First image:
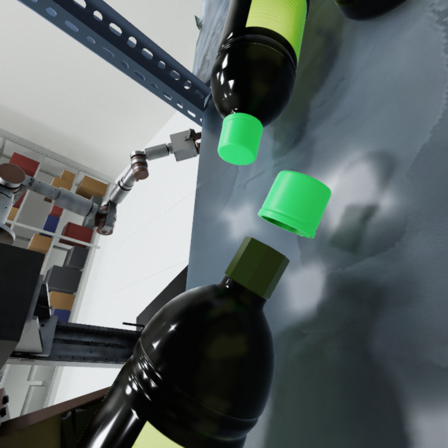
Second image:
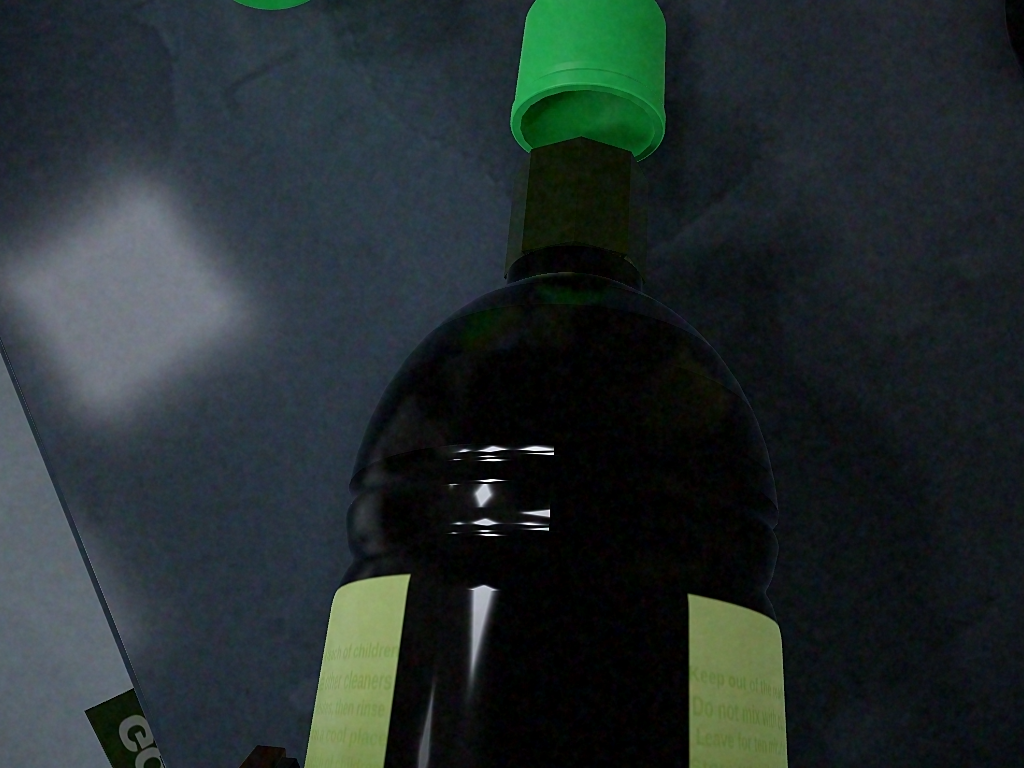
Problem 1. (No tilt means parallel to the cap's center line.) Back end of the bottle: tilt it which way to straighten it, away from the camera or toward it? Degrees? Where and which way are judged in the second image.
Away from the camera, 7.4°

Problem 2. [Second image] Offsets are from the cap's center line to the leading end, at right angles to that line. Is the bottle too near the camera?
Yes

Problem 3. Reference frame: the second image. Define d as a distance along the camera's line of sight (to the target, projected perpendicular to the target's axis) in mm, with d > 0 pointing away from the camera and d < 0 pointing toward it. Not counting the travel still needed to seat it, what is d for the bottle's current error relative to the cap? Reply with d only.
-5

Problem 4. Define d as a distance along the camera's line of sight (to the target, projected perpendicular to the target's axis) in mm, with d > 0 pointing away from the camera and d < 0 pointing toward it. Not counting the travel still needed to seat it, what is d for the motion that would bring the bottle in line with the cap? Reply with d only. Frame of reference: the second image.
5
